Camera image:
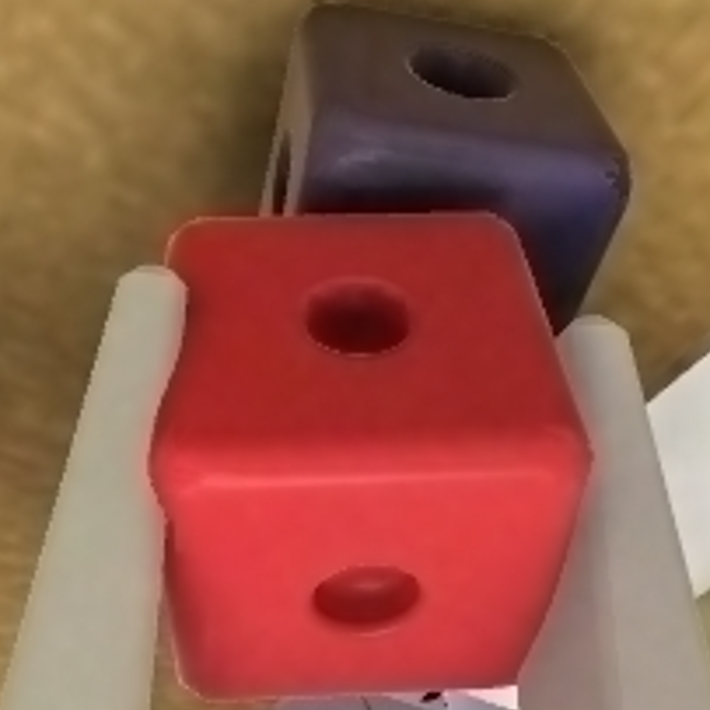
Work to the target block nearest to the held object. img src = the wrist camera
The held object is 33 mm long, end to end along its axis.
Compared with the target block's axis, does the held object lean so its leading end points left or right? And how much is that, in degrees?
0°

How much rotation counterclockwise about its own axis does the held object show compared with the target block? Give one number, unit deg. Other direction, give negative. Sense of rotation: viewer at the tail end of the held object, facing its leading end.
11

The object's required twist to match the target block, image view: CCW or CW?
CW

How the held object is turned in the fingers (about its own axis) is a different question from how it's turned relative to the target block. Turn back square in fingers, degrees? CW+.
+9°

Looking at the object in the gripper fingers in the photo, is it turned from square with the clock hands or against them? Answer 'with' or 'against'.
against

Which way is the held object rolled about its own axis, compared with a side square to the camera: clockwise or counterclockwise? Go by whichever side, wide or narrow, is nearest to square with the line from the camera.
Clockwise

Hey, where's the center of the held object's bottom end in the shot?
(337, 335)

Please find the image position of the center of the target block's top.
(443, 288)

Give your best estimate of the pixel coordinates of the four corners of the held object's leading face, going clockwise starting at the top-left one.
(170, 209), (510, 202), (471, 436), (193, 445)

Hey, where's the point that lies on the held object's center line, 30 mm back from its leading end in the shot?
(363, 568)

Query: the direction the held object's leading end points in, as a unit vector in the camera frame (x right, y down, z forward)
[-0.06, -0.66, 0.75]

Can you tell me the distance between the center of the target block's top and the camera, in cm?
10.9 cm

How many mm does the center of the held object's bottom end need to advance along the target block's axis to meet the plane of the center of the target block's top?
3.6 mm

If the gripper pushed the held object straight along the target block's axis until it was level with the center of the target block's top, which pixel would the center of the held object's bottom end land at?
(335, 314)
